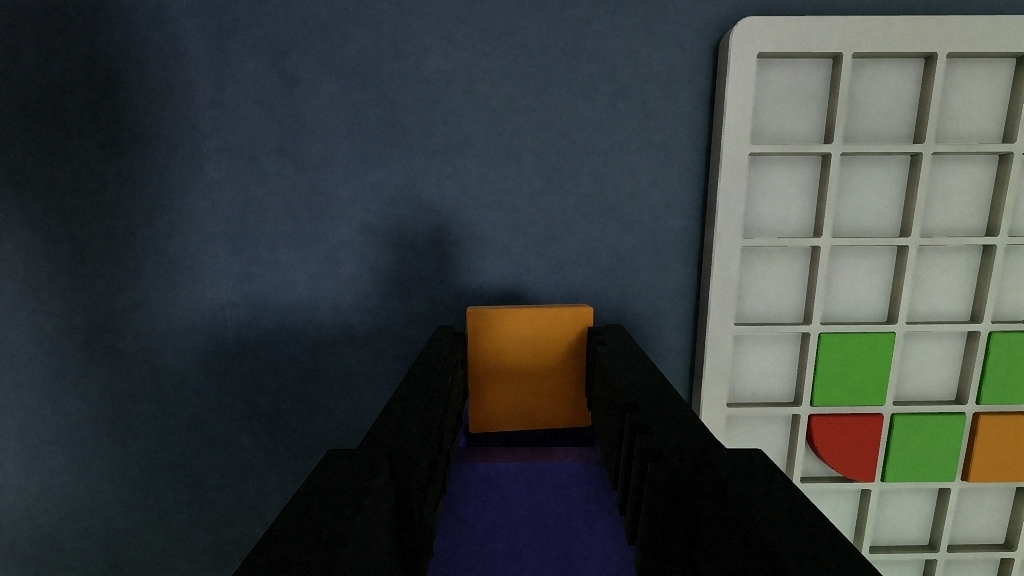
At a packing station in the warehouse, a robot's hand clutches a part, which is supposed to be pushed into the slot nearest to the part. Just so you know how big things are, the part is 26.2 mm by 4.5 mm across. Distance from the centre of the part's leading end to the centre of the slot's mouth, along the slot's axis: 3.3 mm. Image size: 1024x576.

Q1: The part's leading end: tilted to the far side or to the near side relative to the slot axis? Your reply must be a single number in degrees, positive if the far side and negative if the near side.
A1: -1

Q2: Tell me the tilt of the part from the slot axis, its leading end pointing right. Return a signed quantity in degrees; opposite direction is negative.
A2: 0

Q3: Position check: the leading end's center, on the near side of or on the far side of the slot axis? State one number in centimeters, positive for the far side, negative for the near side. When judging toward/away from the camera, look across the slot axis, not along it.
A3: -0.18

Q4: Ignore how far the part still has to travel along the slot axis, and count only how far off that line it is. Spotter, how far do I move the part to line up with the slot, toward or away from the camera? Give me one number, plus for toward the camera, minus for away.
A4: -1.8 mm

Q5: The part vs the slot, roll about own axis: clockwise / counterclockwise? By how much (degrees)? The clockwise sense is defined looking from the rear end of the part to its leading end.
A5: counterclockwise, 5°

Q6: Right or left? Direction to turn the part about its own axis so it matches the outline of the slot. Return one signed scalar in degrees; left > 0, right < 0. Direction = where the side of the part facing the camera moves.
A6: 5

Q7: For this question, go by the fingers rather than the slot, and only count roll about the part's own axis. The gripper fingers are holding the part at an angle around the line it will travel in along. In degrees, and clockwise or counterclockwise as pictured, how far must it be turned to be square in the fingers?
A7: 6 degrees, clockwise

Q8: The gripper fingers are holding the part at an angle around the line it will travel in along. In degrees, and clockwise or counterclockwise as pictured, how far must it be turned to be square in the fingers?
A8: 6 degrees, clockwise
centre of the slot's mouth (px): (530,434)
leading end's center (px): (529,424)
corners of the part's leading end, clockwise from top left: (469,423), (585,416), (591,427), (468,434)
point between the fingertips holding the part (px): (529,360)
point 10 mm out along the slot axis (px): (530,392)
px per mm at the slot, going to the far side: 2.5
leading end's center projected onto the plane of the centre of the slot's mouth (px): (529,439)
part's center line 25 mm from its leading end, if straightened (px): (529,312)
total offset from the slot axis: 0.18 cm
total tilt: 1°
